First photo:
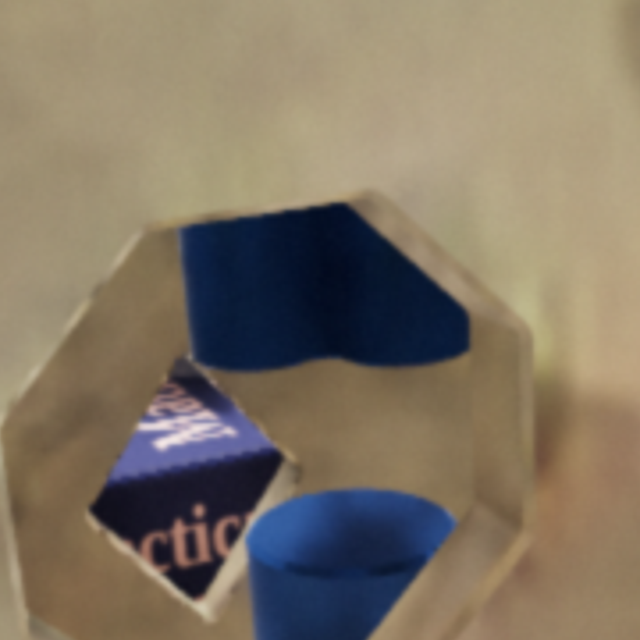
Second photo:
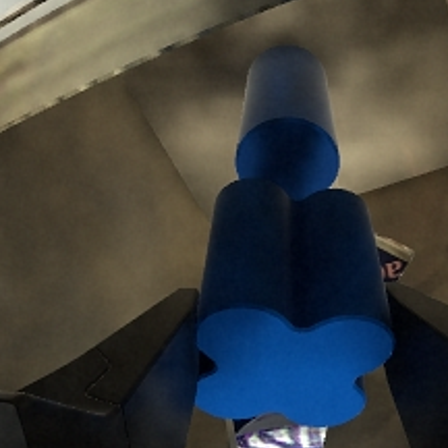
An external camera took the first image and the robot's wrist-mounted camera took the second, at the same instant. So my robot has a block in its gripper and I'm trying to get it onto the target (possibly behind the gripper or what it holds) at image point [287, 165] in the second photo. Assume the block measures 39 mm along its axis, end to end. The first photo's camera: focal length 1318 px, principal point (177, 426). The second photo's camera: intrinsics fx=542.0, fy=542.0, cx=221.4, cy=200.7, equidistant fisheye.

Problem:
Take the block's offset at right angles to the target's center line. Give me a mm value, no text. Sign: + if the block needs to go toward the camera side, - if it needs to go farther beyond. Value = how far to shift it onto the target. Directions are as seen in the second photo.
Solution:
5.9
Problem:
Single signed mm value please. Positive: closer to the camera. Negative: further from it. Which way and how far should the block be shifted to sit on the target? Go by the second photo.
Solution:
5.9
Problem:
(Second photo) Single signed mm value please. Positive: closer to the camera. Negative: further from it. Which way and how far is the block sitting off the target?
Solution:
-5.9
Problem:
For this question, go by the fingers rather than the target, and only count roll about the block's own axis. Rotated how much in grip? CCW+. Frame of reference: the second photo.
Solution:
-8°
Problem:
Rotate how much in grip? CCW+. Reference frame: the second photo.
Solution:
+8°
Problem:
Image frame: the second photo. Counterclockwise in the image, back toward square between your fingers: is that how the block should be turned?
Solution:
Yes
